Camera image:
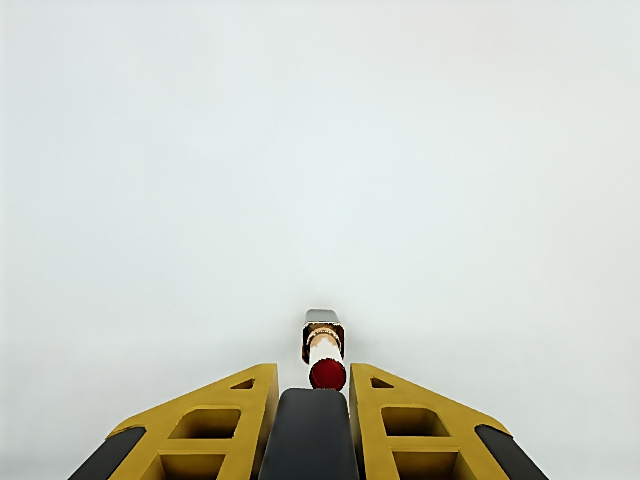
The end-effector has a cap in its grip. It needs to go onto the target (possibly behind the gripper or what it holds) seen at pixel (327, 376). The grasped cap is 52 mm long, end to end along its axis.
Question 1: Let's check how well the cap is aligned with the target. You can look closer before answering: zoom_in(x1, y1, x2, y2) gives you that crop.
zoom_in(230, 280, 430, 480)
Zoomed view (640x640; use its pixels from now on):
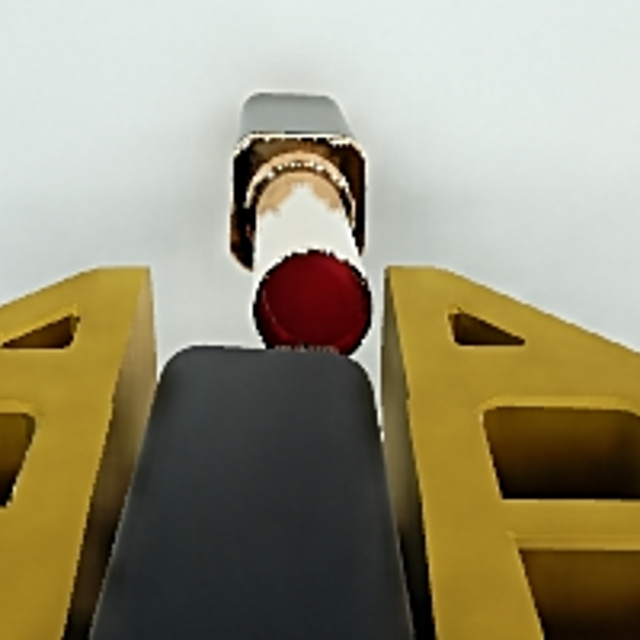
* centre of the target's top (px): (313, 309)
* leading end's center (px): (262, 458)
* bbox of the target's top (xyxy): [251, 246, 374, 372]
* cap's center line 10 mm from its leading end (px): (257, 542)
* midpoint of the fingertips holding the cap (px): (268, 302)
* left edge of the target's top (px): (251, 313)
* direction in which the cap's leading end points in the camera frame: [0.00, 0.02, 1.00]
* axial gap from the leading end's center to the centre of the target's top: 8.6 mm
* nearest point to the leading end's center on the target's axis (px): (318, 345)
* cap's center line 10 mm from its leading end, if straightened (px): (261, 529)
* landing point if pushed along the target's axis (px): (262, 409)
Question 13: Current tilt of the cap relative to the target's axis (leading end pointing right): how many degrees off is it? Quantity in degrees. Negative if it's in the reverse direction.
1
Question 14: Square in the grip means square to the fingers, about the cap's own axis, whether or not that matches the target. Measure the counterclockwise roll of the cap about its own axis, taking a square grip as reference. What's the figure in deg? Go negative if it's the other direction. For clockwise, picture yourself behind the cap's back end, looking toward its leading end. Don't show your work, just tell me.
-3
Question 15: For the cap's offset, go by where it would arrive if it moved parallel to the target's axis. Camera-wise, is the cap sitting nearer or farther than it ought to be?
farther
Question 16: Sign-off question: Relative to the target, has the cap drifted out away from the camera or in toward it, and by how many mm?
Out away from the camera, 7.1 mm
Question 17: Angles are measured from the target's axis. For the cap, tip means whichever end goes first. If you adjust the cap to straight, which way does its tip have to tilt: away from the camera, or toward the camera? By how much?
Away from the camera, 4 degrees
